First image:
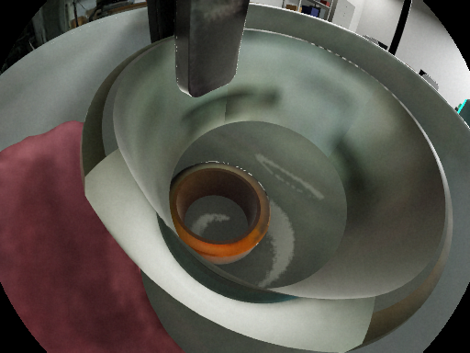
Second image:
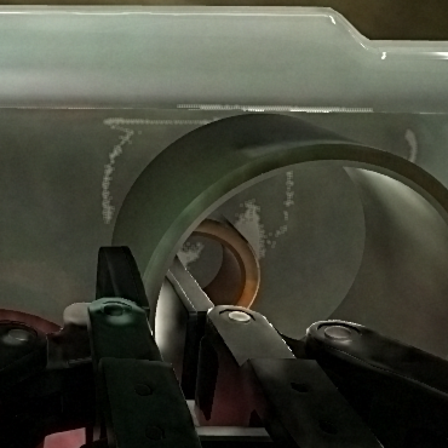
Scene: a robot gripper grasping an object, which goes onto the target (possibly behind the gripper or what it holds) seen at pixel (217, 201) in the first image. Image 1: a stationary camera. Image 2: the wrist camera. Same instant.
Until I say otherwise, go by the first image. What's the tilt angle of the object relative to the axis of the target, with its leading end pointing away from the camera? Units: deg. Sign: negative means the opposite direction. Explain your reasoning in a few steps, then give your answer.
Leading end at (269, 185)
30 mm back along its center line: (299, 127)
If it were straight, that would be at (296, 123)
The difference has a component of 3.2 px towards the camera
At about 2.1 px/mm, that's 3.2 / 2.1 = 1.5 mm
Its back end leans asin(1.5 / 30) = 3° that way, so its leading end points away from the camera
So: 3

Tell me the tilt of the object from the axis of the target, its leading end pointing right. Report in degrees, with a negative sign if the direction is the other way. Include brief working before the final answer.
Leading end at (269, 185)
30 mm back along its center line: (299, 127)
If it were straight, that would be at (296, 123)
The difference has a component of 3.3 px right
At about 3.67 px/mm, that's 3.3 / 3.67 = 0.9 mm
Its back end leans asin(0.9 / 30) = 2° that way, so its leading end points left
So: -2

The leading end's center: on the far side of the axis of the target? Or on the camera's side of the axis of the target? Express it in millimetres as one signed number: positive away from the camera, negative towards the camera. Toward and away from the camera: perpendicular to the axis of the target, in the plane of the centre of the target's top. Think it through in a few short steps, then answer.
The first image: leading end at (269, 185), target at (217, 201)
The second image: leading end at (244, 250), target at (188, 279)
Let g be the gap along the axis, d the offset away from the first image's camera, and s the offset to the right in the first image
s ≈ 18.5 mm
In the first image it looks 6.9 mm out along the axis: 0.46 g + 0.85 d - 0.24 s = 6.9
In the second image it looks -0.3 mm out along the axis: 0.42 g - 0.9 d + 0.13 s = -0.3
Solving: g = 10.3 mm, d = 7.8 mm
So: 7.8

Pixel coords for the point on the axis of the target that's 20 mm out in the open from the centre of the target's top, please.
(218, 172)

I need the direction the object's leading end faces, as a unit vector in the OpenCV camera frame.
[-0.12, 0.54, 0.84]

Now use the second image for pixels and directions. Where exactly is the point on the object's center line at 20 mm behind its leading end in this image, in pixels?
(268, 276)

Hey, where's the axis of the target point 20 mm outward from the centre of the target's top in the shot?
(202, 304)

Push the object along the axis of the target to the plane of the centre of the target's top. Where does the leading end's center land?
(235, 240)

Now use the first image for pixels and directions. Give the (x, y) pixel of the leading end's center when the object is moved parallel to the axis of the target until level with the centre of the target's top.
(263, 197)

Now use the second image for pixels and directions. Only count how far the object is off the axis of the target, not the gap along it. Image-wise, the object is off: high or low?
High

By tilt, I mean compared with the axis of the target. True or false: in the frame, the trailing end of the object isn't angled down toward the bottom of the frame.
False

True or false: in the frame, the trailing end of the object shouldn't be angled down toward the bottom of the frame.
True
